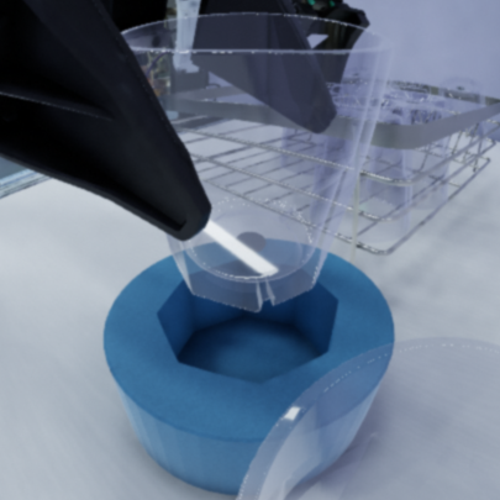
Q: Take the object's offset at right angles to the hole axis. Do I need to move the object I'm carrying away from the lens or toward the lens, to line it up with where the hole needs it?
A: I need to move it toward the lens.

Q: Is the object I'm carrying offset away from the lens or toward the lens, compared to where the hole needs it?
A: It's offset away from the lens.

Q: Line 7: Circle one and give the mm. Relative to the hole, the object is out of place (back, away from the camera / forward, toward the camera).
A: Back, away from the camera, 16 mm

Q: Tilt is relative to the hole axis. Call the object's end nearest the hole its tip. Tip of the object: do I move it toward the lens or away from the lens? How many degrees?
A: Toward the lens, 13°

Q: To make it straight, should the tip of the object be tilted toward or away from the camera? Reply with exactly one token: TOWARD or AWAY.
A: TOWARD

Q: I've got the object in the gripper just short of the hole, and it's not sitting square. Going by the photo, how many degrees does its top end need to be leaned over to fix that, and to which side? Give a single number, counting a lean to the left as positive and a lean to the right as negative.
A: 3°
